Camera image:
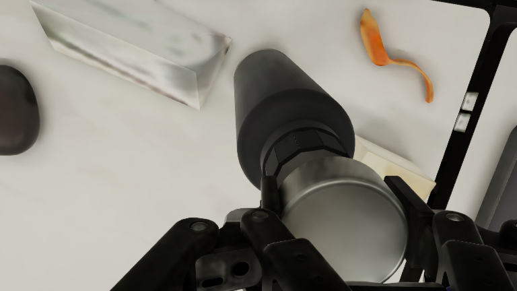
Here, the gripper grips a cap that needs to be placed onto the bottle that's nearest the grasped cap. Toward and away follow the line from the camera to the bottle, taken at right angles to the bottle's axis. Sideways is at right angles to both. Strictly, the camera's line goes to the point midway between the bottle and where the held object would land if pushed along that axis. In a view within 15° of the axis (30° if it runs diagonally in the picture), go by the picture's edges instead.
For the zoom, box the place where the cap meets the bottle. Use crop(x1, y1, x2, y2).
crop(210, 81, 420, 291)
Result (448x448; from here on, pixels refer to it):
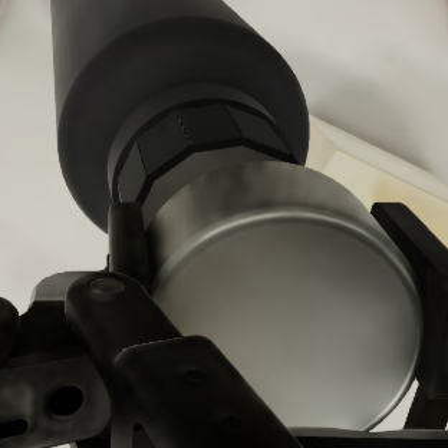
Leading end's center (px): (259, 279)
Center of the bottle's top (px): (225, 230)
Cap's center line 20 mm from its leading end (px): (277, 331)
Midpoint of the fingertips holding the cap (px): (250, 239)
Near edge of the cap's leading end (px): (208, 171)
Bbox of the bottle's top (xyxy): [126, 138, 322, 315]
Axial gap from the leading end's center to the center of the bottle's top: 18.3 mm
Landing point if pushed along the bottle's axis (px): (237, 236)
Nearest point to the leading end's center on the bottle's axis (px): (245, 273)
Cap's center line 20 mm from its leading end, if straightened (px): (288, 339)
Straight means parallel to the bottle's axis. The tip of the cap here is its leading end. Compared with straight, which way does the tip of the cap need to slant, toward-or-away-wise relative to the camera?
Toward the camera
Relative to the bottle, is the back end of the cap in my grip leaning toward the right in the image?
No
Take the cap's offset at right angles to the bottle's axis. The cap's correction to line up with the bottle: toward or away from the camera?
Toward
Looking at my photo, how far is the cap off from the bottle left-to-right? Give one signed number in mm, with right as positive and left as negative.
+1.9 mm
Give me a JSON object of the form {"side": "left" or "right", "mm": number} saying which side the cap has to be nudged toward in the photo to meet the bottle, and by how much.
{"side": "left", "mm": 1.9}
